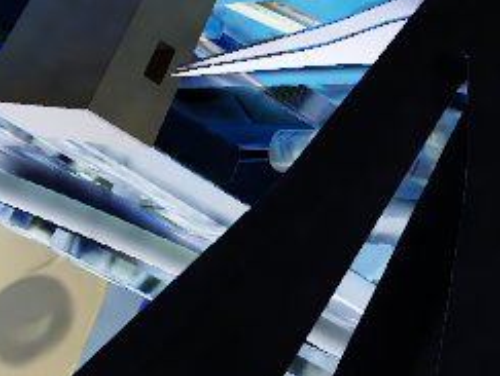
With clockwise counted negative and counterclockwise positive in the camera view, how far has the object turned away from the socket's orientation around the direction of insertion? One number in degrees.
-21.1°
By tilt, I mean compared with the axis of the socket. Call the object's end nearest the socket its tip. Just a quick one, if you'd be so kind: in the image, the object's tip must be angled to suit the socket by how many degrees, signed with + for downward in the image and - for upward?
-7.8°
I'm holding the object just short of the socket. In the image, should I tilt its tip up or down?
Up
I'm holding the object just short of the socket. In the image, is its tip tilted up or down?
Down
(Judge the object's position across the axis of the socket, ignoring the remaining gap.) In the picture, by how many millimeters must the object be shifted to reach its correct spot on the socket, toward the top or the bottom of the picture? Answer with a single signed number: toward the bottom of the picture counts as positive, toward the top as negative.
-1 mm
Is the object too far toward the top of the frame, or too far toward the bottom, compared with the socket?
Too far toward the bottom
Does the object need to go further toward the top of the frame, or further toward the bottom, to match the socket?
Further toward the top
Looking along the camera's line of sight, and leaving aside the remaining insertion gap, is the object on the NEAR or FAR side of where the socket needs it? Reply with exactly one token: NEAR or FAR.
FAR
